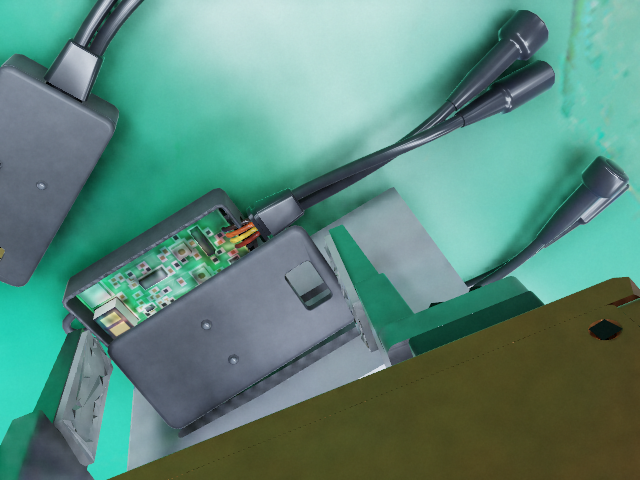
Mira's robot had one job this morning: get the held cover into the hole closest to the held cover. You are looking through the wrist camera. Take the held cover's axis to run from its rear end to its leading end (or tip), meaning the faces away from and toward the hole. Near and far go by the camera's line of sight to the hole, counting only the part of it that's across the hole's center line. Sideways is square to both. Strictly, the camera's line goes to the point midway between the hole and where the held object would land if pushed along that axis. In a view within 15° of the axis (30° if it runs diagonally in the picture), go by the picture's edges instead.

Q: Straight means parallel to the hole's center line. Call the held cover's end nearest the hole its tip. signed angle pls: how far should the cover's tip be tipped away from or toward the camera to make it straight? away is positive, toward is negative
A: +13°
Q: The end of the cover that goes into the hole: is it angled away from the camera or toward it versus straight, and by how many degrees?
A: Toward the camera, 13°
